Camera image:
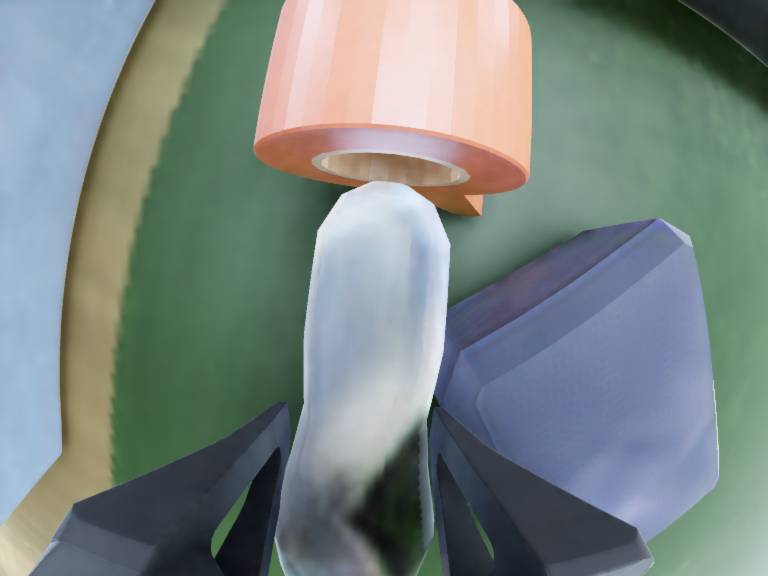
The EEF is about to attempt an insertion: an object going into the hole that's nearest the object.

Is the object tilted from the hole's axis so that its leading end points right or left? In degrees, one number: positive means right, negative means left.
0

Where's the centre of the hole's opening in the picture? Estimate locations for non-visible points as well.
(390, 170)

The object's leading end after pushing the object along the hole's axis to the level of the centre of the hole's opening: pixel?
(390, 172)

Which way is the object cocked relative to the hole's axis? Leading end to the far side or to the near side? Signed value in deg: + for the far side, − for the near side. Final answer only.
-1

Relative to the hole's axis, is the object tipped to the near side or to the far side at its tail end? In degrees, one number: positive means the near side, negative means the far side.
-1

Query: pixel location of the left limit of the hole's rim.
(321, 164)

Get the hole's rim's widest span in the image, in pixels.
139

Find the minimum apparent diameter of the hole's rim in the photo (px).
29

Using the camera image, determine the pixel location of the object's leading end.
(389, 184)

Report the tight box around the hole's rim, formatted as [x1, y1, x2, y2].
[321, 152, 459, 184]

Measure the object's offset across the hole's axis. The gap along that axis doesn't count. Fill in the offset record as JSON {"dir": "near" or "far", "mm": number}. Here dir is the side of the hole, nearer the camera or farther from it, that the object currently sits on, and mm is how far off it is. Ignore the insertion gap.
{"dir": "far", "mm": 2}

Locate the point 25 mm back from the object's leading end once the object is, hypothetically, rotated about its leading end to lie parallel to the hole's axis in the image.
(379, 280)

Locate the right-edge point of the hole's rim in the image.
(458, 179)

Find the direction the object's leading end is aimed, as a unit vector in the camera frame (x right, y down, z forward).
[0.11, -0.99, -0.12]
